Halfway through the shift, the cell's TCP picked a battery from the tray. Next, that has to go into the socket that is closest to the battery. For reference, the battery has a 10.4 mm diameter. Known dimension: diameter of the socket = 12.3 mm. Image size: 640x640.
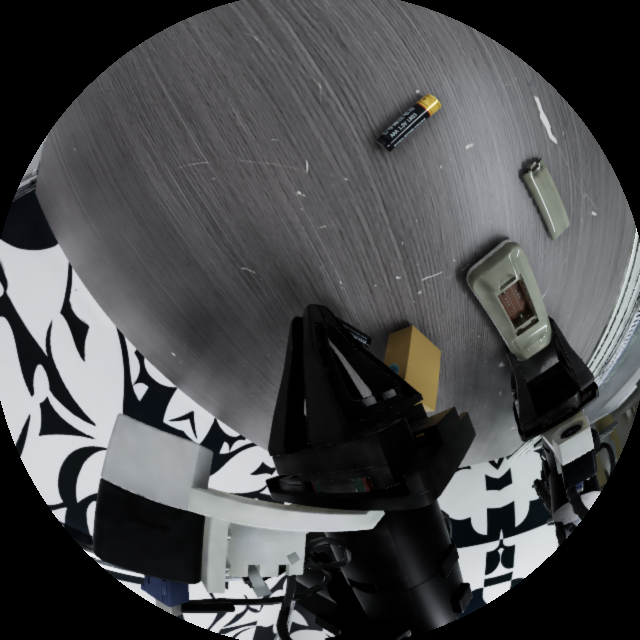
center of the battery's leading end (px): (367, 342)
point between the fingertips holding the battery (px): (307, 314)
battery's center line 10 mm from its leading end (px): (357, 336)
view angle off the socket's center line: 50°
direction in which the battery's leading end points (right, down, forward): [0.80, 0.45, 0.40]
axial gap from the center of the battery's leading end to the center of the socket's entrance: 27 mm
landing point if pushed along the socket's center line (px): (390, 359)
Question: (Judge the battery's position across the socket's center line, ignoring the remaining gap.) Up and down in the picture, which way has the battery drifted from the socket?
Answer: Up
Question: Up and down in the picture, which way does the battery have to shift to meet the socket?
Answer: Down
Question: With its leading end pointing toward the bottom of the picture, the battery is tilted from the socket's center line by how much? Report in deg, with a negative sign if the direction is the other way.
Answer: -4
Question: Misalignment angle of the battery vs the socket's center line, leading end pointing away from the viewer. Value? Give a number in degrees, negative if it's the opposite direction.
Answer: 5
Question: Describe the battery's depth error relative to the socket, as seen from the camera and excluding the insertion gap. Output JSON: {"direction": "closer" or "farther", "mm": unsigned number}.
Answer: {"direction": "farther", "mm": 10}
